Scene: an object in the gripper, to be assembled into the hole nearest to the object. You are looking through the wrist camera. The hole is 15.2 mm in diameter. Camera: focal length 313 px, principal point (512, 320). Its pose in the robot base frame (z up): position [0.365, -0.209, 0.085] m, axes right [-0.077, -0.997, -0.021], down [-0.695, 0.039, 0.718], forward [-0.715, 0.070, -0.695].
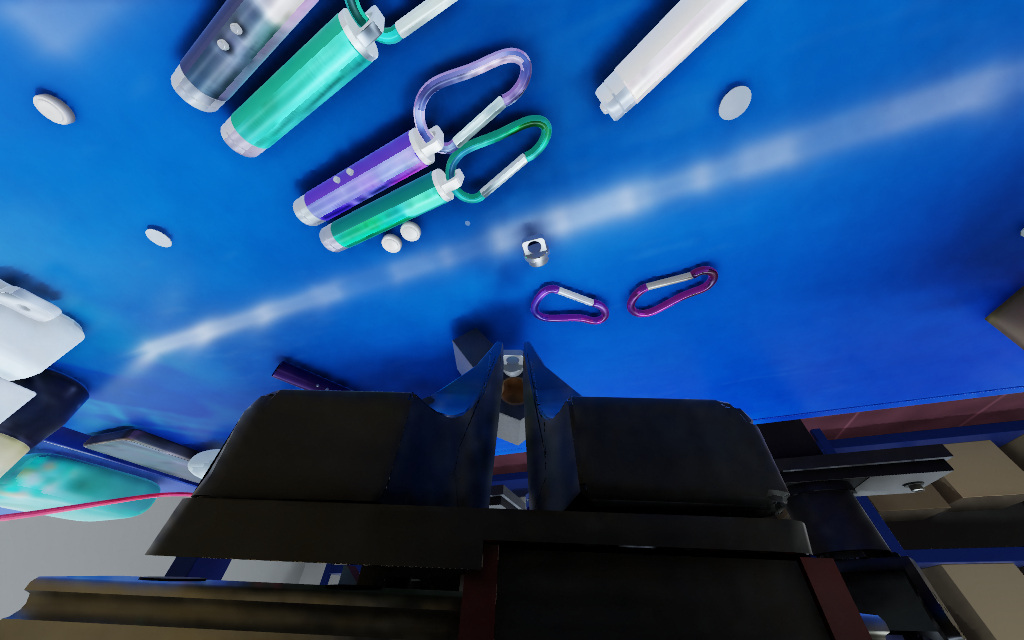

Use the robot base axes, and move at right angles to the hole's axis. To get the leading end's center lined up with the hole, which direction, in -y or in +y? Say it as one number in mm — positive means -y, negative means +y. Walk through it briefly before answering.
Move right ≈ 1.8 mm, along [-0.10, -0.99, 0.03]
Move away from the camera ≈ -4.1 mm, along [0.00, -0.03, -1.00]
y: 1.8 × -0.99 + -4.1 × -0.03 = -1.7 mm
Final answer: 1.7

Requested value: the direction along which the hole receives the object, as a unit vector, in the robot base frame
[-0.99, 0.10, 0.00]

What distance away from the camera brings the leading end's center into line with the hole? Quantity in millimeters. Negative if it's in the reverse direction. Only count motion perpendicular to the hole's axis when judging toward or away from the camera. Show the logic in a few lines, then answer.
Leading end at (512, 369), hole at (515, 390)
Gap along the axis ≈ 13.4 mm
Pushed straight in, it lands at (512, 383)
Its miss has a component of 6.7 px away from the camera
Scale that way ≈ 1.61 px/mm
Offset = 6.7 / 1.61 = 4.2 mm
Final answer: -4.2

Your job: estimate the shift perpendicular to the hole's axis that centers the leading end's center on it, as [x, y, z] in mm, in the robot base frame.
[-0.2, -1.6, 4.2]

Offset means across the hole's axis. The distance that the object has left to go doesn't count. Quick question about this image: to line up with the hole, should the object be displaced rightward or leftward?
It should be displaced rightward.

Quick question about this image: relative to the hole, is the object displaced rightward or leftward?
It's displaced leftward.

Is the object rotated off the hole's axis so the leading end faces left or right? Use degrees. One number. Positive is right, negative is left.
2

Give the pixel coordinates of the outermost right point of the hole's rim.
(529, 391)

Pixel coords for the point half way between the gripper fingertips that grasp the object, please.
(512, 339)

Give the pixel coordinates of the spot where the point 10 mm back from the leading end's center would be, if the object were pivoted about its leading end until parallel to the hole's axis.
(513, 357)

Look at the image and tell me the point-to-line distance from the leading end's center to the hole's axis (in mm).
4.5 mm
